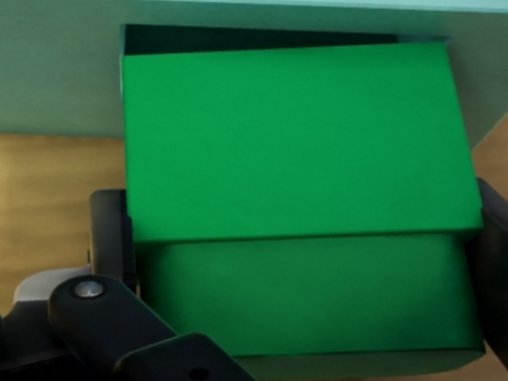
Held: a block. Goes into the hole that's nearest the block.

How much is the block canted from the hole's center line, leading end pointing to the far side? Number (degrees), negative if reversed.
-1
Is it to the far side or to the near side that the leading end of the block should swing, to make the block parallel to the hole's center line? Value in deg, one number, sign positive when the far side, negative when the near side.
1
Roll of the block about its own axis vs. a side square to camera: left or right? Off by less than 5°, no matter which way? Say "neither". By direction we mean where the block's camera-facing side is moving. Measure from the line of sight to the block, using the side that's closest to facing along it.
right
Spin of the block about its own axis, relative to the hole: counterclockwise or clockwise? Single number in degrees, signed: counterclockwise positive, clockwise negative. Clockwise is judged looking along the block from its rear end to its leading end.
1
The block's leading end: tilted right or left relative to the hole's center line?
left
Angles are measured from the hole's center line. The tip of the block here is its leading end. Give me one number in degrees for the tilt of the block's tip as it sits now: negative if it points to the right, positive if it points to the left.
+5°
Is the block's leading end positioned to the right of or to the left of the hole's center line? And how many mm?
0 mm
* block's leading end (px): (271, 85)
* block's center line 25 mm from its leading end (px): (285, 196)
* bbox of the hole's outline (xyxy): [119, 23, 453, 112]
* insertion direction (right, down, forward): [0.06, -0.90, 0.42]
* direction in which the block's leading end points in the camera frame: [-0.03, -0.91, 0.42]
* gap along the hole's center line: 4 mm
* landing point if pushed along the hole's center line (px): (271, 70)
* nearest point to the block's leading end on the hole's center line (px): (272, 86)
